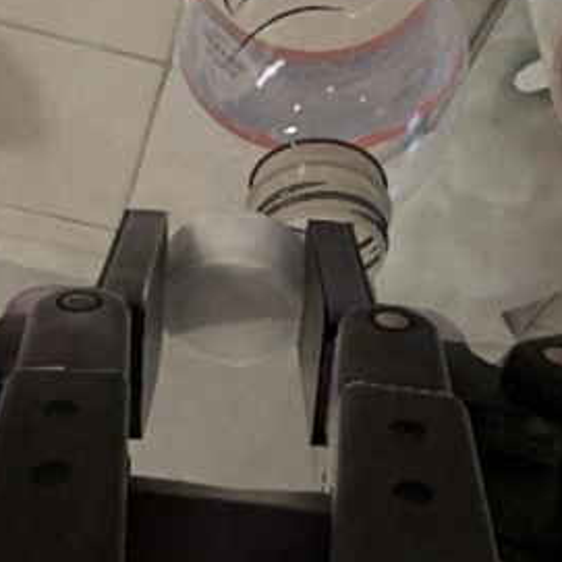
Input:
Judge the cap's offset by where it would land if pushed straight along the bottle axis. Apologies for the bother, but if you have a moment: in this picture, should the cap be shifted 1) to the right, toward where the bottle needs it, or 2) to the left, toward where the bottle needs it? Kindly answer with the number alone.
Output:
1
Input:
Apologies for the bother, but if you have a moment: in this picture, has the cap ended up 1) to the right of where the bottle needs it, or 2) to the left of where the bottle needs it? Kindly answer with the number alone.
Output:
2
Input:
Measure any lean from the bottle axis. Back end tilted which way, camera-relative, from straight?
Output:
Toward the camera.
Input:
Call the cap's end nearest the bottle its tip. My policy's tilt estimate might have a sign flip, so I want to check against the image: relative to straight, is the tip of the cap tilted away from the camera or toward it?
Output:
The tip is tilted away from the camera.
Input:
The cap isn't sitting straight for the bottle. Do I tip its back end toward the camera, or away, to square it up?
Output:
Away
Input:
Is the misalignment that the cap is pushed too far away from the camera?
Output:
No
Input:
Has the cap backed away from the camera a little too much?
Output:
No
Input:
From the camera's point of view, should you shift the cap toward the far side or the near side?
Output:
The far side
